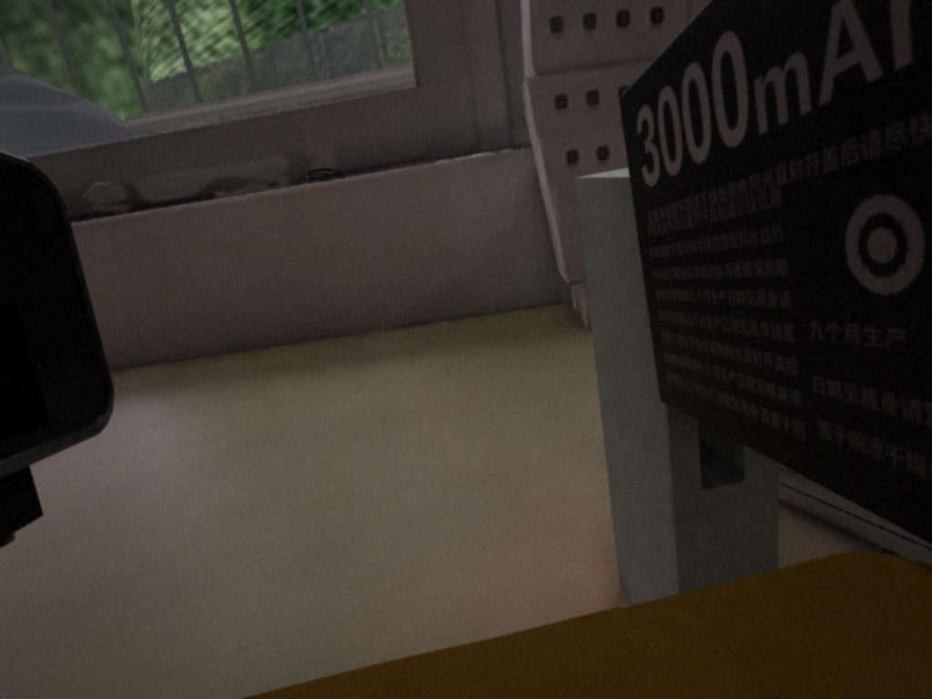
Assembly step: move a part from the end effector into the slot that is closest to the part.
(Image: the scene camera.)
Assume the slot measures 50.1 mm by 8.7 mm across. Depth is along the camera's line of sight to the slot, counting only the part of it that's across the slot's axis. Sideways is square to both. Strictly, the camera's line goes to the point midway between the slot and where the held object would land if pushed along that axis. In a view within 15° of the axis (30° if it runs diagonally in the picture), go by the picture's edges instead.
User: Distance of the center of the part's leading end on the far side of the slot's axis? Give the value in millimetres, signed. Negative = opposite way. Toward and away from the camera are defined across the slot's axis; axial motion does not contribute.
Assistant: -24.4

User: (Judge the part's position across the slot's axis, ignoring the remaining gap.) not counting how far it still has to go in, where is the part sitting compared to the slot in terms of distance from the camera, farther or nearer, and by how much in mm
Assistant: nearer, 24.4 mm

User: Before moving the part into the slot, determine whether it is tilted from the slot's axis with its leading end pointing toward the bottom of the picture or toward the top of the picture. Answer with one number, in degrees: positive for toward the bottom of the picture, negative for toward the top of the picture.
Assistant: +9

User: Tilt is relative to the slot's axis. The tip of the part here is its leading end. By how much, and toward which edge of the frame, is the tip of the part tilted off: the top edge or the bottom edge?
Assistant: 9° toward the bottom edge

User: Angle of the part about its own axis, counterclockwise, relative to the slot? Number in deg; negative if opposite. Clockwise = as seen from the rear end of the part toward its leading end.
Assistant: -1

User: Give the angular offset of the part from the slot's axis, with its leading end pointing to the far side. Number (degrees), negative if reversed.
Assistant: +7

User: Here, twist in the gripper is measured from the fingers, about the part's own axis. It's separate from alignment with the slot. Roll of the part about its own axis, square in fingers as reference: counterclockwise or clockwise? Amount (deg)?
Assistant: 0°

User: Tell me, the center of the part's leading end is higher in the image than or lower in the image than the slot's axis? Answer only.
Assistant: higher

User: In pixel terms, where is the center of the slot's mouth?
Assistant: (719, 368)

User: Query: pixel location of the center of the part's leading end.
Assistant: (658, 251)

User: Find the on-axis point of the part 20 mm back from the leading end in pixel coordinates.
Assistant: (725, 240)

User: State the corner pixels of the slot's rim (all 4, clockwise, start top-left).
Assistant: (689, 234), (740, 224), (744, 481), (701, 490)

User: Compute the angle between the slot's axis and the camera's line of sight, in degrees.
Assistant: 36

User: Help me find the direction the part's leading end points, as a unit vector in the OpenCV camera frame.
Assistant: [-0.04, -0.12, 0.99]

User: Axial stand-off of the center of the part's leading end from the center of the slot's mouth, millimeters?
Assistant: 5.8 mm

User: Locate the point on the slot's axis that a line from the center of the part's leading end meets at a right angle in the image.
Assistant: (737, 379)

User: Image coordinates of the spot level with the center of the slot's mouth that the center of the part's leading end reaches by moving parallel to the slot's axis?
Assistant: (643, 247)
